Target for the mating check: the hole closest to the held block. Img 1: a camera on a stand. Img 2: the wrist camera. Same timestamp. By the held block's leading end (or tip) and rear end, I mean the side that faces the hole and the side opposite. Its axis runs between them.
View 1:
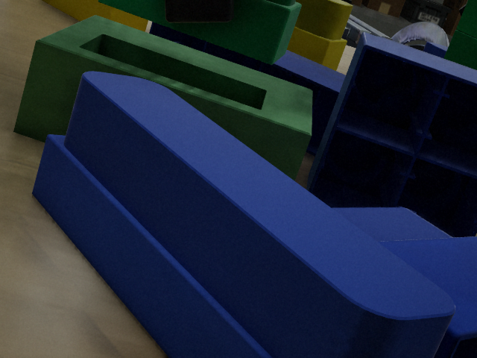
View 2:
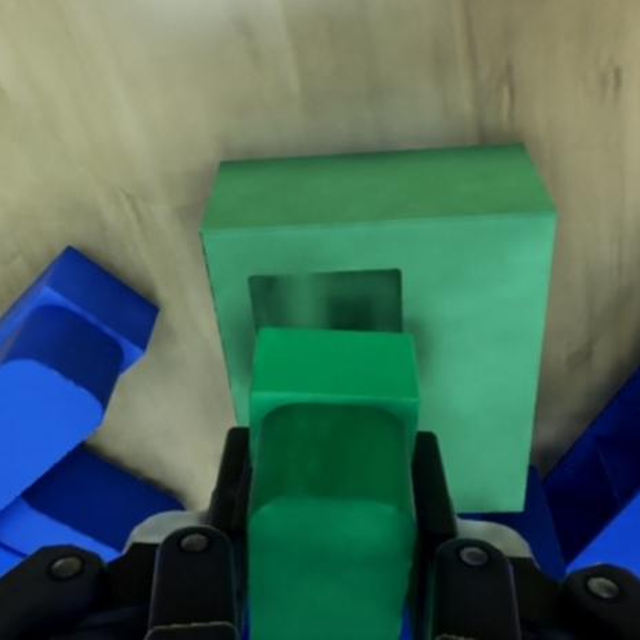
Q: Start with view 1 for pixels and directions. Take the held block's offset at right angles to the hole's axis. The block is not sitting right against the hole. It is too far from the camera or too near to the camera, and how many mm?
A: Too near to the camera, by 1 mm.

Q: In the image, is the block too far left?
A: No

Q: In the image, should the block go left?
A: Yes

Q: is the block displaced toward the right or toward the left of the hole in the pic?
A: toward the right
